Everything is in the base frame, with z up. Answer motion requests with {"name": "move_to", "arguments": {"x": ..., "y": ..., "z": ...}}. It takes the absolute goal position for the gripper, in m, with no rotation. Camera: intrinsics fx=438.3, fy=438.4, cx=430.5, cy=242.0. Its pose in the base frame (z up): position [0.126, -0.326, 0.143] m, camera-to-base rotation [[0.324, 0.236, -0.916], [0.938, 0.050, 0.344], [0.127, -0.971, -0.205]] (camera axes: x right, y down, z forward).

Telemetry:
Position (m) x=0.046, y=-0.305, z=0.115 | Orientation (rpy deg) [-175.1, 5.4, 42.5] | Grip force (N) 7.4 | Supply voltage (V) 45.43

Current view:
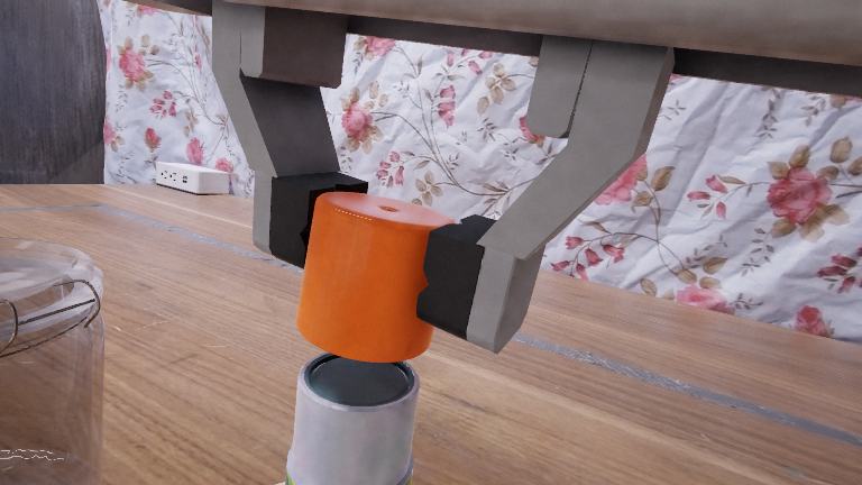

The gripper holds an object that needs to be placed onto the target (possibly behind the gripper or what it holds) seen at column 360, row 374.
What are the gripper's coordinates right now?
x=0.046, y=-0.305, z=0.115
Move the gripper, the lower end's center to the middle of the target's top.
{"name": "move_to", "arguments": {"x": 0.046, "y": -0.305, "z": 0.105}}
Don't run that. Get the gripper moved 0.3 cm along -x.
{"name": "move_to", "arguments": {"x": 0.043, "y": -0.305, "z": 0.115}}
